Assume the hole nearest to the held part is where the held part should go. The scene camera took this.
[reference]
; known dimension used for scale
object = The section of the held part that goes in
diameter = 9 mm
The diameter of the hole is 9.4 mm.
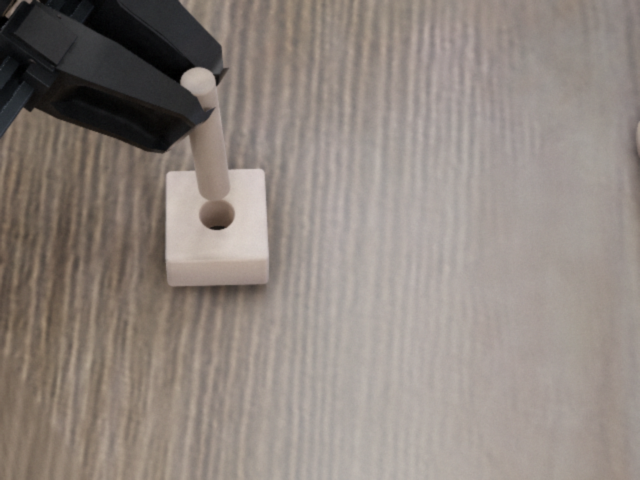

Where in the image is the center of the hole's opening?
(216, 213)
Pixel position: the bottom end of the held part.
(214, 187)
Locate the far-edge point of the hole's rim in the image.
(216, 198)
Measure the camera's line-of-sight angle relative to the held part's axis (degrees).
33°
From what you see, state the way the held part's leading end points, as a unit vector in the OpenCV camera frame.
[0.02, 0.52, 0.85]
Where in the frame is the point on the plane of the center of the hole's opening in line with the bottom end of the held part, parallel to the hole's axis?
(215, 214)
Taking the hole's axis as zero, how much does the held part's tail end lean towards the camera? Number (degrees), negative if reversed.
-2
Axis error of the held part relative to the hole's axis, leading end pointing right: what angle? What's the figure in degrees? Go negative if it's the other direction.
3
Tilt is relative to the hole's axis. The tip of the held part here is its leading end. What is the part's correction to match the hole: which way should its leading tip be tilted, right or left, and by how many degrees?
Left, 3 degrees
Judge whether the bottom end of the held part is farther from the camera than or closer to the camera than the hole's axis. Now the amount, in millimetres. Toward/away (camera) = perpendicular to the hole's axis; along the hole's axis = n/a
Closer, 0.2 mm
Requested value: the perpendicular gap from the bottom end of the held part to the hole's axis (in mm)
0.5 mm
